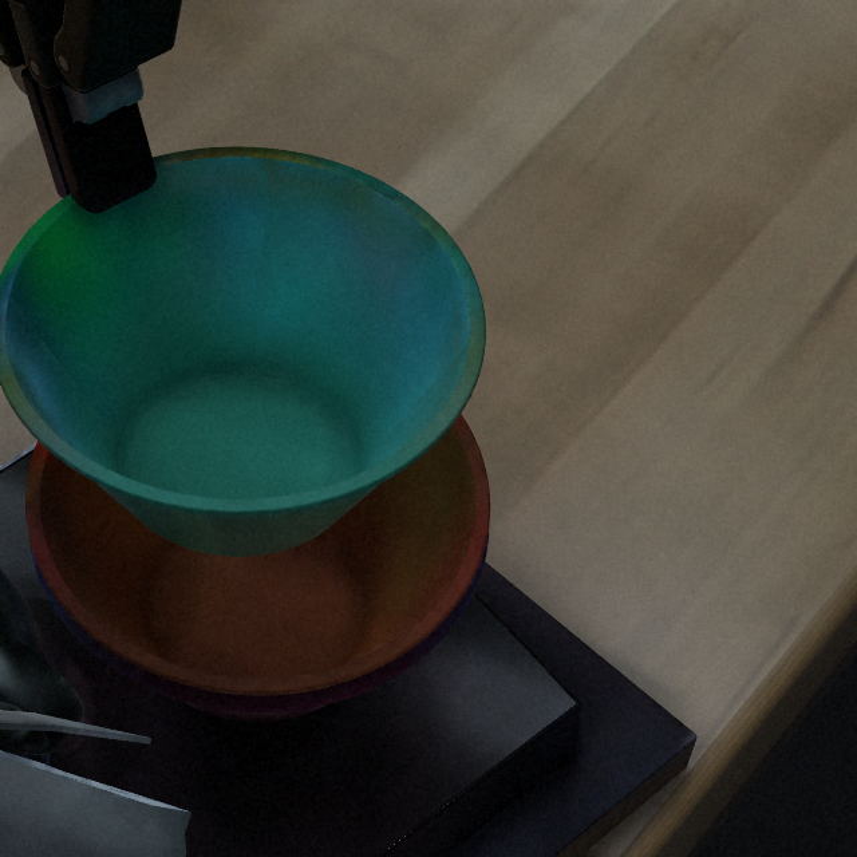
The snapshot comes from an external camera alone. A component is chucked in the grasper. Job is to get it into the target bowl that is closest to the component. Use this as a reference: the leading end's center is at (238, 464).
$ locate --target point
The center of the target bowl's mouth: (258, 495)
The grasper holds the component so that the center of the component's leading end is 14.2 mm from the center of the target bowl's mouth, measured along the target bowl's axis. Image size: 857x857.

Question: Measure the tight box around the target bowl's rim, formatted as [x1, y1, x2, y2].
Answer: [41, 327, 473, 675]
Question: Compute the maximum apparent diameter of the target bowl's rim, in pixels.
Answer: 432 px
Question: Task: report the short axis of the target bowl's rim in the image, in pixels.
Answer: 346 px
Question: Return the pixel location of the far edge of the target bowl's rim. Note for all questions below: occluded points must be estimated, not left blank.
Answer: (262, 327)
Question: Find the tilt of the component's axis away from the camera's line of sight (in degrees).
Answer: 40°
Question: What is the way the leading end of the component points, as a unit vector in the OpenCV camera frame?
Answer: [-0.05, 0.65, 0.76]
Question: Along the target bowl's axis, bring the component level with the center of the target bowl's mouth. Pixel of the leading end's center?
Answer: (238, 496)
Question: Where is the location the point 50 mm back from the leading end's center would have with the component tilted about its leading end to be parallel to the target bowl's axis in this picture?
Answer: (241, 342)
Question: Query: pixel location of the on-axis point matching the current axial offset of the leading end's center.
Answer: (259, 463)
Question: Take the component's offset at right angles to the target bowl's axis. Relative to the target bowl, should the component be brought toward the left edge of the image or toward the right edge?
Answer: It should be brought toward the right edge.
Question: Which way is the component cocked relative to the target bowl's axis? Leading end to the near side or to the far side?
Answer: near side
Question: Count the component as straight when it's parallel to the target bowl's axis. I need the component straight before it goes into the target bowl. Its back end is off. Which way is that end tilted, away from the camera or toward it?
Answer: Away from the camera.
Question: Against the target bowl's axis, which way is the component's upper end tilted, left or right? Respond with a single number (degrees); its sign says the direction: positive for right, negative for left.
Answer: -1
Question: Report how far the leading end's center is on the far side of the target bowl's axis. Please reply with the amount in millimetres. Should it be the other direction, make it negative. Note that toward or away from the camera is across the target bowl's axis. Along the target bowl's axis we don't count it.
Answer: 0
